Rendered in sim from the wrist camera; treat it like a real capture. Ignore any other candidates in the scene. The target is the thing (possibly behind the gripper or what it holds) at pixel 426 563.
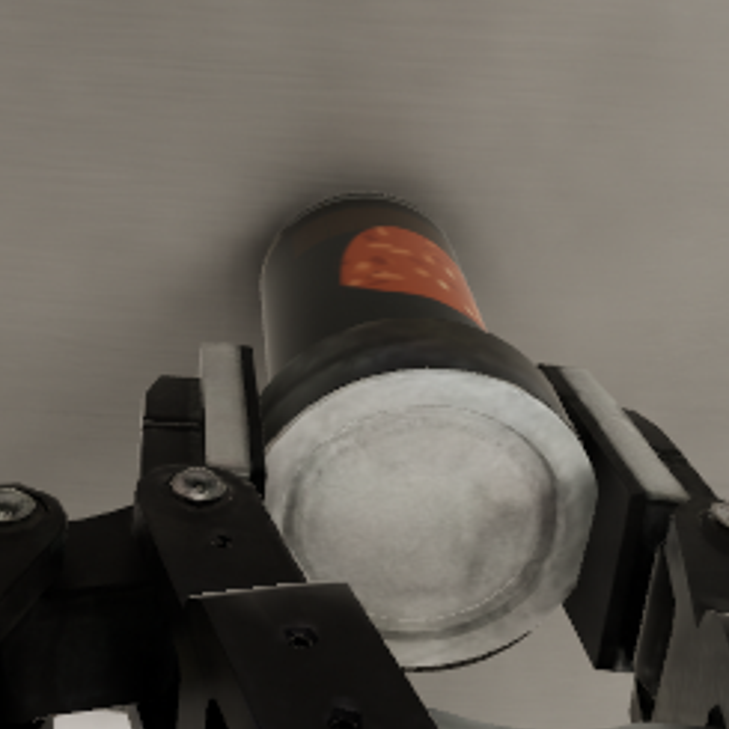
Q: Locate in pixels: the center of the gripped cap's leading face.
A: (403, 464)
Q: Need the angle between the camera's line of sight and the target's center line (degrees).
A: 40 degrees
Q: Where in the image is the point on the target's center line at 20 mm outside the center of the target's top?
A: (451, 667)
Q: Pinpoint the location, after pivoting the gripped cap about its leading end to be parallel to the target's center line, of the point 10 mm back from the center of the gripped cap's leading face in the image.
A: (415, 514)
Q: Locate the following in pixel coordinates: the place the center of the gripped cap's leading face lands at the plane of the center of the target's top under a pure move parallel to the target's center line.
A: (389, 406)
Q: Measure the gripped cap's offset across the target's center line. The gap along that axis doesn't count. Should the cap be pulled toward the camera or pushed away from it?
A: pushed
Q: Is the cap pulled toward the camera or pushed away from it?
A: pulled
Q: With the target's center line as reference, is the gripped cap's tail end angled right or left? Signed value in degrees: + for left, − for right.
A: -1
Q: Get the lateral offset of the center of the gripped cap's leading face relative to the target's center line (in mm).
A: 26.6 mm
